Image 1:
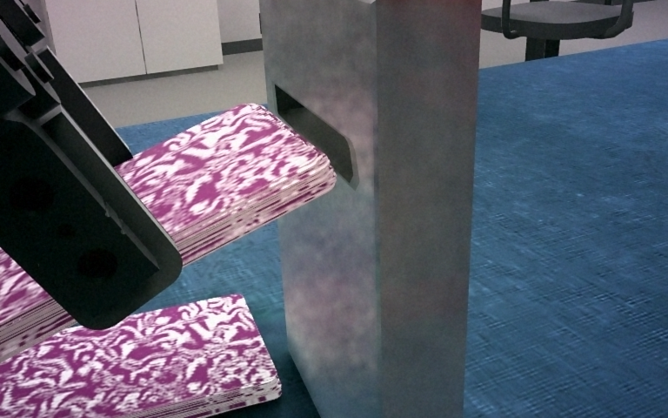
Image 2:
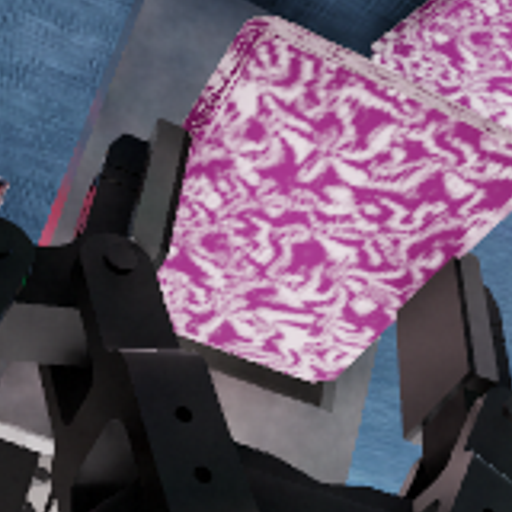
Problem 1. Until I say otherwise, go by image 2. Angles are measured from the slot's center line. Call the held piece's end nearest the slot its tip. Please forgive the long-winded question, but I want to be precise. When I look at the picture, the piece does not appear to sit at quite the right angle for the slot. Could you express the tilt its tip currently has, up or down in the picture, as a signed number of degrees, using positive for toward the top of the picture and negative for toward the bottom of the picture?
-15°
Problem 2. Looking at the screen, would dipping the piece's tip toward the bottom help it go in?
No
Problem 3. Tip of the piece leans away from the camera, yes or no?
No
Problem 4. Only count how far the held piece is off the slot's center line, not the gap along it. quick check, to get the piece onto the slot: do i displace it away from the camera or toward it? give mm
away from the camera, 1.4 mm
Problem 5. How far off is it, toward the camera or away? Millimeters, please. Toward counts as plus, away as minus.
+1.4 mm
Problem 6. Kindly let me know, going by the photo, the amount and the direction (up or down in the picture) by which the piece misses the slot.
Up, 2.9 mm
